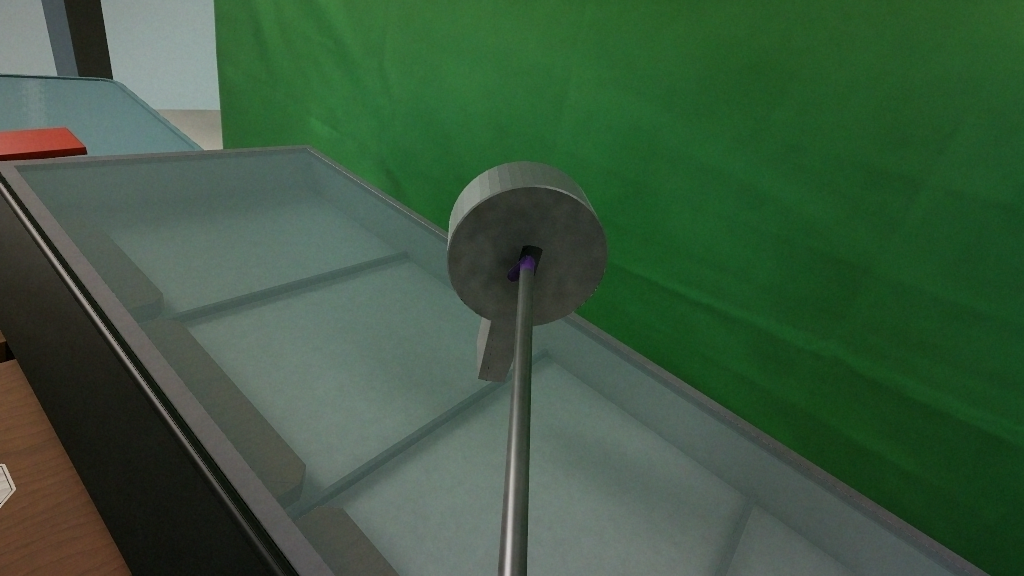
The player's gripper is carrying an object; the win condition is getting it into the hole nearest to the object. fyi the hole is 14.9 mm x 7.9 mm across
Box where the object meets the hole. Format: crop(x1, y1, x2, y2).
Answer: crop(470, 210, 590, 330)
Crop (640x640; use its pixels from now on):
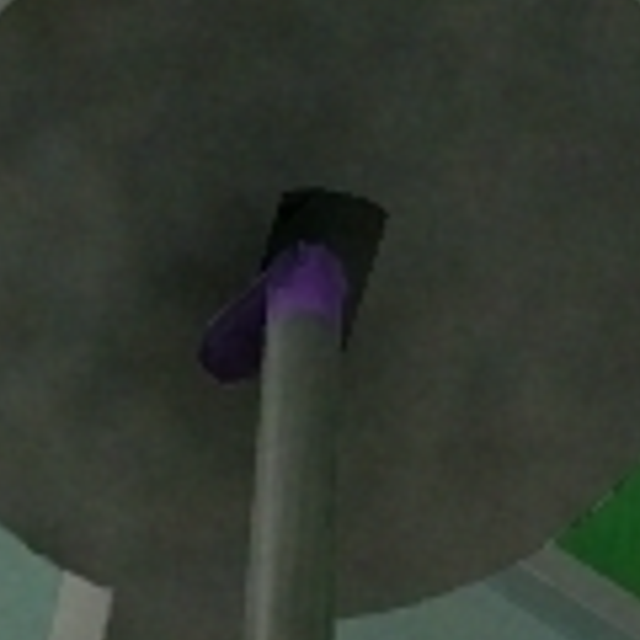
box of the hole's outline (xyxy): [241, 187, 384, 372]
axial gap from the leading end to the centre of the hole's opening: 0.0022 m
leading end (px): (272, 300)
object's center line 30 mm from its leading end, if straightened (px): (318, 541)
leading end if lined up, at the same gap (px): (314, 297)
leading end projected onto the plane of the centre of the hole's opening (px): (269, 284)
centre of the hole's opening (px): (311, 282)

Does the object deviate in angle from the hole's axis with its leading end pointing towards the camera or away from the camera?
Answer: away

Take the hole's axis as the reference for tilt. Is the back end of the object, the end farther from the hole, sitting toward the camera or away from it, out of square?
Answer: Toward the camera

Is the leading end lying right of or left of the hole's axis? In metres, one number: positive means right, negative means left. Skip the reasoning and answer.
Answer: -0.0030

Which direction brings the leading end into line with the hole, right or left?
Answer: right
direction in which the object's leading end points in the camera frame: [0.05, -0.52, 0.85]

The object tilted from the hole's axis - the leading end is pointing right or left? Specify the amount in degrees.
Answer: right, 7 degrees
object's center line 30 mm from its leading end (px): (255, 534)

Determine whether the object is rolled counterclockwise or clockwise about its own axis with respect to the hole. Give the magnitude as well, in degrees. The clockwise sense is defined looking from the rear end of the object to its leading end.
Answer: clockwise, 29 degrees
